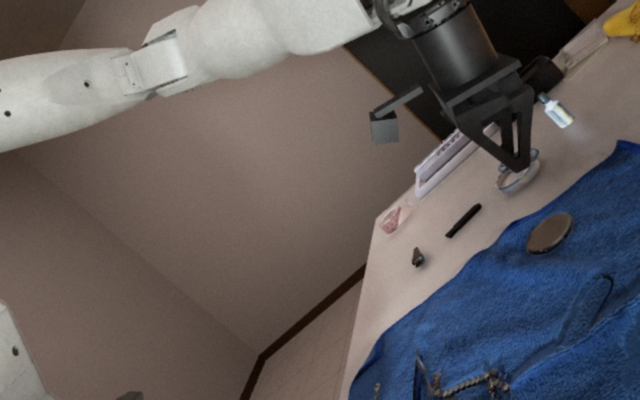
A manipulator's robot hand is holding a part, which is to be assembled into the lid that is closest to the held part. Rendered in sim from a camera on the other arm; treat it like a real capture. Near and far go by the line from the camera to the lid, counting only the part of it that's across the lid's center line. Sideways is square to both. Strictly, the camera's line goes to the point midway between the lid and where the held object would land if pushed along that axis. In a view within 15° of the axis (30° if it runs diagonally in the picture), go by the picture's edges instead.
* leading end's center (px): x=518, y=162
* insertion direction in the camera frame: [0.74, 0.67, 0.13]

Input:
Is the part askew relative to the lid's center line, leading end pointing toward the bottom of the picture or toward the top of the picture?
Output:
down

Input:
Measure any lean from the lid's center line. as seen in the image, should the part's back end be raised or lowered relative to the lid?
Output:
it should be lowered.
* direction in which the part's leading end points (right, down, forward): [0.56, 0.78, 0.28]
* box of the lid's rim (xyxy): [496, 155, 532, 187]
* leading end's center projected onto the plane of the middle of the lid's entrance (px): x=528, y=171
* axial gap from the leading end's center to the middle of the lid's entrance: 13.1 mm

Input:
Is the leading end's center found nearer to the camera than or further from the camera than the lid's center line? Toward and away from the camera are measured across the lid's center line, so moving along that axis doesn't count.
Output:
nearer
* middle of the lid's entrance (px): x=513, y=171
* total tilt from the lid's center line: 15°
